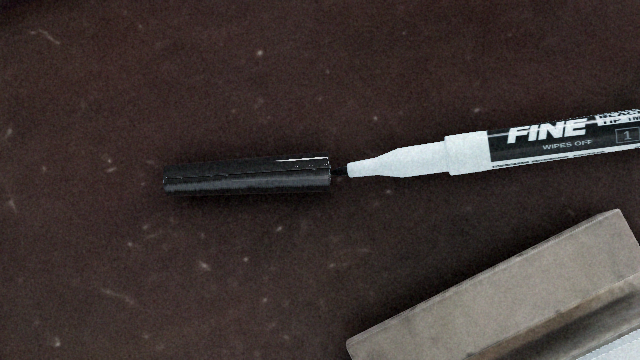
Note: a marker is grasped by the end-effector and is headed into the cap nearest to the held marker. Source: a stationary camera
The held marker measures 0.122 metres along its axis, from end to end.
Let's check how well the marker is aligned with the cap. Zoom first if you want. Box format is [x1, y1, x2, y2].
[300, 120, 410, 230]
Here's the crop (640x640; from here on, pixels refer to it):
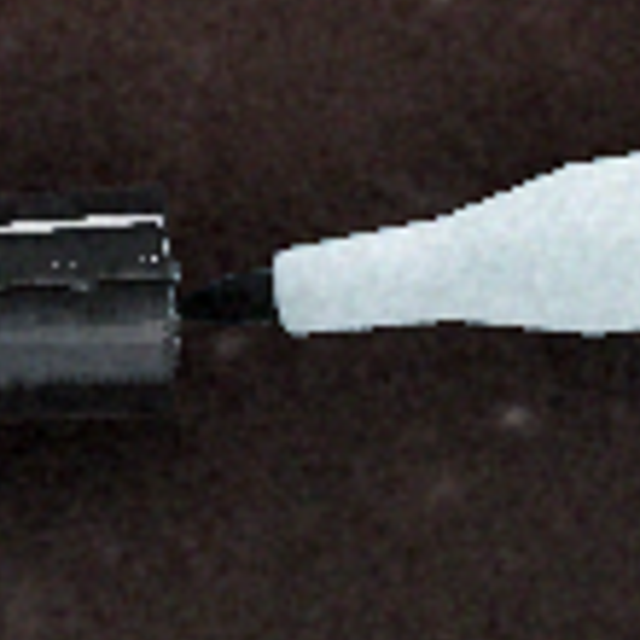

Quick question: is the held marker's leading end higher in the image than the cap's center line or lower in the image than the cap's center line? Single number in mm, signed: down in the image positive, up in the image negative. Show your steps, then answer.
Leading end at (175, 308), cap at (173, 298)
Gap along the axis ≈ 0.1 mm
Pushed straight in, it lands at (174, 309)
Its miss has a component of 10.7 px down in the image
Scale that way ≈ 20.6 px/mm
Offset = 10.7 / 20.6 = 0.5 mm
Answer: 0.5

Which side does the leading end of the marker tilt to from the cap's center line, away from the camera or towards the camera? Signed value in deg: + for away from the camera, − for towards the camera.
9

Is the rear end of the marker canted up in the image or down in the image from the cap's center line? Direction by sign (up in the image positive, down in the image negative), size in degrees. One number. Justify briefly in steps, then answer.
Leading end at (175, 308)
20 mm back along its center line: (582, 249)
If it were straight, that would be at (585, 284)
The difference has a component of 35.4 px up in the image
At about 20.68 px/mm, that's 35.4 / 20.68 = 1.7 mm
Its rear end leans asin(1.7 / 20) = 5° that way, so its leading end points down in the image
Answer: 5
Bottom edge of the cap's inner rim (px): (178, 392)
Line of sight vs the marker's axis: 80°
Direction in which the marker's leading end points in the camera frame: [-0.97, 0.14, 0.18]
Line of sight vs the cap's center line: 90°
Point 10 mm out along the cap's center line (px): (380, 286)
